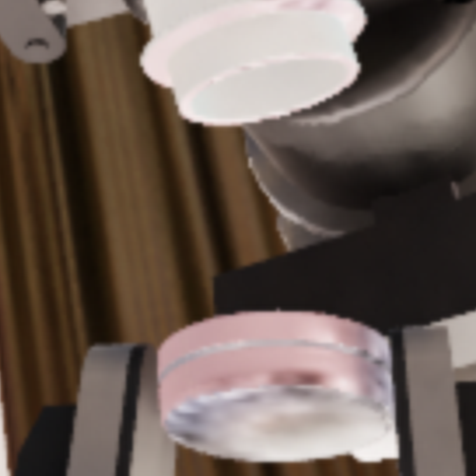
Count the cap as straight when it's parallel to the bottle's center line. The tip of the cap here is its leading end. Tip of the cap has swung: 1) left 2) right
2
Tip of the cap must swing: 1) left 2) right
1
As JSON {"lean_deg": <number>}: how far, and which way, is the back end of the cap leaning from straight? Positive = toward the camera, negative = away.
{"lean_deg": 16}
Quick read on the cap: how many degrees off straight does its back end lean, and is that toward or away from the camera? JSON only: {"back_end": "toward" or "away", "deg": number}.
{"back_end": "toward", "deg": 16}
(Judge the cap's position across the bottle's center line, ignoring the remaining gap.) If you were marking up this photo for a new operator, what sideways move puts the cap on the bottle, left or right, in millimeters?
Right, 7.0 mm
